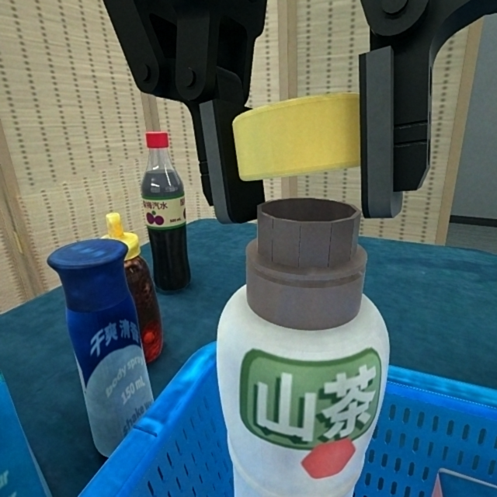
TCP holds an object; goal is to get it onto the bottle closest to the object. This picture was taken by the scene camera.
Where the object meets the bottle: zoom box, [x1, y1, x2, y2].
[170, 60, 390, 280]
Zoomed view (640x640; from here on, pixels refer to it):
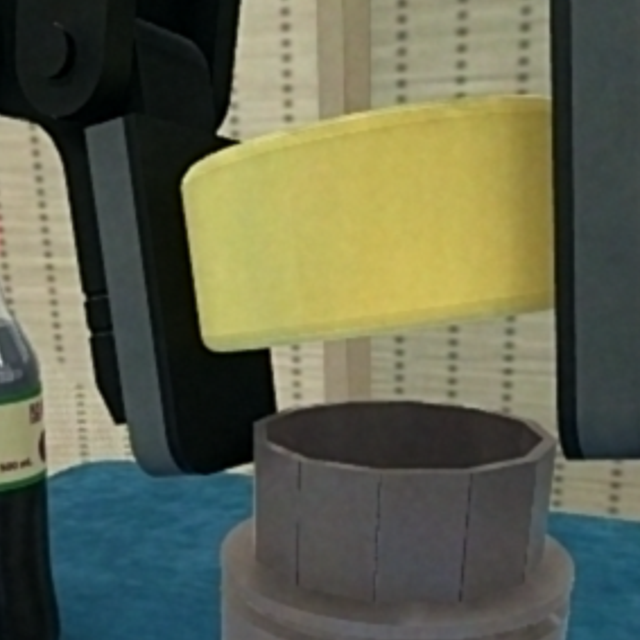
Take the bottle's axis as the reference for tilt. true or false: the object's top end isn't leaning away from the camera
false
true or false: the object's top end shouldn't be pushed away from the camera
true
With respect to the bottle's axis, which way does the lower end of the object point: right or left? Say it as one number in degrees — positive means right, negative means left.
8
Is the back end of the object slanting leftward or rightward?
It slants leftward.
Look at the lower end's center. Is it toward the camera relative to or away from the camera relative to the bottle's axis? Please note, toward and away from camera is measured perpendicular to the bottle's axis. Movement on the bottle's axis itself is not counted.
toward
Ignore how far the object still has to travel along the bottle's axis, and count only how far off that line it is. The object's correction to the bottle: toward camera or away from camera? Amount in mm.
Away from camera, 5.6 mm.
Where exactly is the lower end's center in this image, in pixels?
(392, 327)
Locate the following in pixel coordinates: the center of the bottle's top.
(399, 430)
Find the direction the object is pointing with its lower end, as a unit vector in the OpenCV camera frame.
[0.13, 0.96, 0.23]
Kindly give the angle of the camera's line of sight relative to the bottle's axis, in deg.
76
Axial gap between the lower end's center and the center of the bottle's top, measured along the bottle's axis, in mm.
12.6 mm
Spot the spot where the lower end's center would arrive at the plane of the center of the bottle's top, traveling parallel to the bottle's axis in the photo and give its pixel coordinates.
(386, 443)
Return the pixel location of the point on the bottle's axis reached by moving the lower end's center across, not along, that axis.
(406, 320)
